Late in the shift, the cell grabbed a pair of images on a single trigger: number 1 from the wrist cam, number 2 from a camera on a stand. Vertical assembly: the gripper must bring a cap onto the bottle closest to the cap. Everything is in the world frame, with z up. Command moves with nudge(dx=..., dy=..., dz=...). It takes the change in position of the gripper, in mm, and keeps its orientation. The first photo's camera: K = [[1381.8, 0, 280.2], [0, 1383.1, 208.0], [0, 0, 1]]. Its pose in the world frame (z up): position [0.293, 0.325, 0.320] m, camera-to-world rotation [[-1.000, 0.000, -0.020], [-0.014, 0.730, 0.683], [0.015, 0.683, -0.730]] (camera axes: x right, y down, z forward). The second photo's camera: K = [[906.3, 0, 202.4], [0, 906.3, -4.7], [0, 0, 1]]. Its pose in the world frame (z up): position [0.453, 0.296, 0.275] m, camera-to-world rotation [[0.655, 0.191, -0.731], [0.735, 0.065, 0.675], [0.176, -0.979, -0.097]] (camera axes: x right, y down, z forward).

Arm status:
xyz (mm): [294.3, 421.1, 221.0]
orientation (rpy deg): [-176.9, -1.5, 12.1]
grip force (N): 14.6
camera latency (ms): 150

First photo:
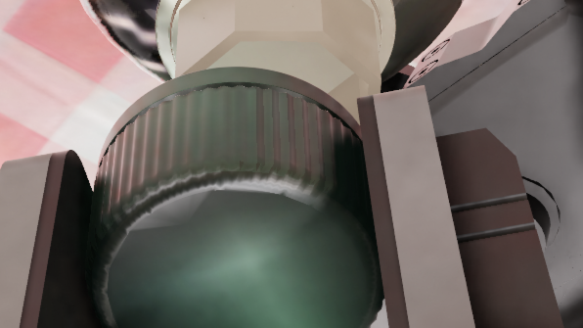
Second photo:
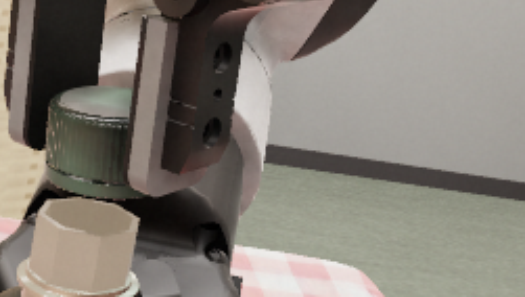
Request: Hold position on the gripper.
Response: nudge(dx=0.0, dy=0.0, dz=0.0)
